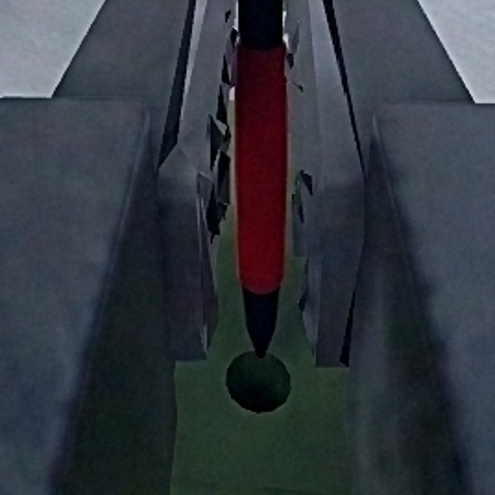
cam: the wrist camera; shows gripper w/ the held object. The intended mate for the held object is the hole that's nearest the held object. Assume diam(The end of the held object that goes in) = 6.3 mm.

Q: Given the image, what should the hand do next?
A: Tilt the held object's rear end 4° right, pivoting on its leading end. Shift the held object 0.22 cm to the near side. Then push it straight in.

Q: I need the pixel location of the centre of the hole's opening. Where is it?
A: (258, 380)

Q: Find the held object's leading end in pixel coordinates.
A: (260, 354)

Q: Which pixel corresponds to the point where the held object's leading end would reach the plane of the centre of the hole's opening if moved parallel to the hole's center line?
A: (259, 364)

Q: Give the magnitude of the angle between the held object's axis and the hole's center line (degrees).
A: 4°
